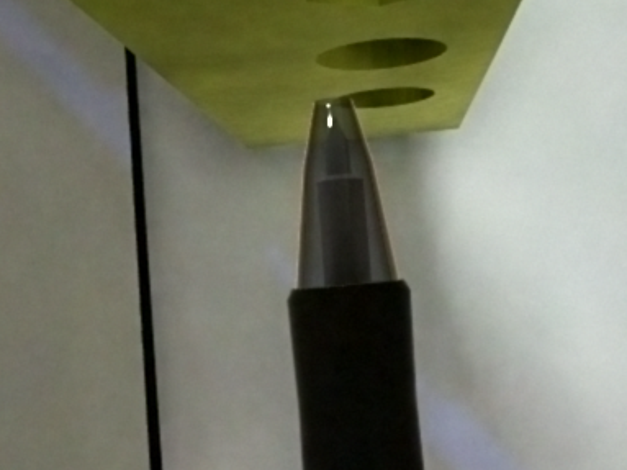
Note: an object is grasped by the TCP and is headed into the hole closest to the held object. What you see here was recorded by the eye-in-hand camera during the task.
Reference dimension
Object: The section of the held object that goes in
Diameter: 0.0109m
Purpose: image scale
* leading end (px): [333, 101]
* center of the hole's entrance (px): [381, 55]
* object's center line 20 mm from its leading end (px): [351, 317]
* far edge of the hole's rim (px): [381, 69]
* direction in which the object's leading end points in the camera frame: [-0.09, -0.99, 0.09]
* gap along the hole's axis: 4.8 mm
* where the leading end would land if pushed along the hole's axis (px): [328, 50]
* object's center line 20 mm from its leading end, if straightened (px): [352, 317]
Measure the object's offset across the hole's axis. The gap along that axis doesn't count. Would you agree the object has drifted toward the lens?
Yes
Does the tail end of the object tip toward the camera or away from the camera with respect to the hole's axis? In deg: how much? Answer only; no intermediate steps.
0 degrees
